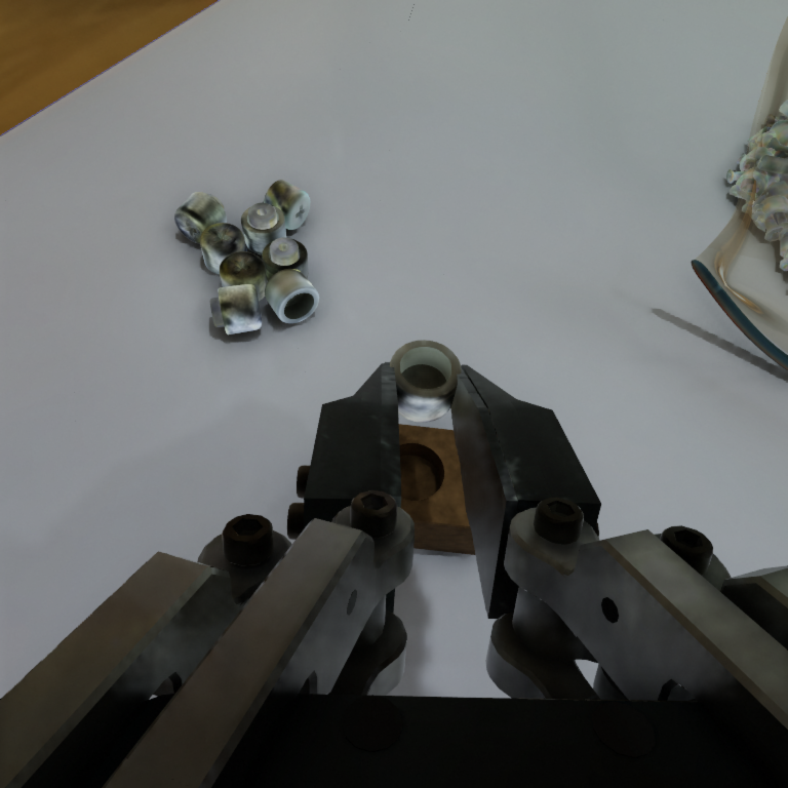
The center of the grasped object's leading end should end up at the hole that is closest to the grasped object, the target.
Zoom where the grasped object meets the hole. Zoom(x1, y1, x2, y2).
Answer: zoom(310, 270, 560, 520)
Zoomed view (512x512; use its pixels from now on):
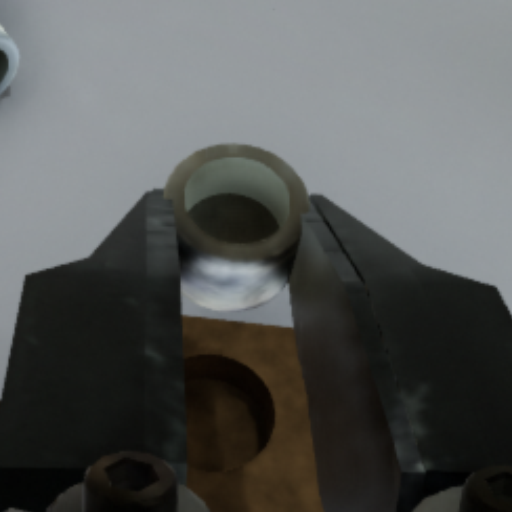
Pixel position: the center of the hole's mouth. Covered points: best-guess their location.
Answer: (211, 411)
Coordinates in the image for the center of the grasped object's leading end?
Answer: (226, 261)
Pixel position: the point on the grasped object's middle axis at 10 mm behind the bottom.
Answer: (235, 208)
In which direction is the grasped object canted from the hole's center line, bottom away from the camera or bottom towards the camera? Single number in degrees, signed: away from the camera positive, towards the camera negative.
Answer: -1
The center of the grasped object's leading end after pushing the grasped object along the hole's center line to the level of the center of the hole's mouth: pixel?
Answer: (204, 372)
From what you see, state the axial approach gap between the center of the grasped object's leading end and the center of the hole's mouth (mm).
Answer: 27
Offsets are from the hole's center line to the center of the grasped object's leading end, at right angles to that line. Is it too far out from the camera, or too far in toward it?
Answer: Too far out from the camera, 5 mm.
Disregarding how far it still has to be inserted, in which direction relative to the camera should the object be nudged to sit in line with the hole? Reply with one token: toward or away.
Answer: toward
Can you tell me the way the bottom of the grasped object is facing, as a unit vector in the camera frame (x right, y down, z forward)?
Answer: [-0.06, 0.54, 0.84]
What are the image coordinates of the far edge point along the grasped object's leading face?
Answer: (237, 208)
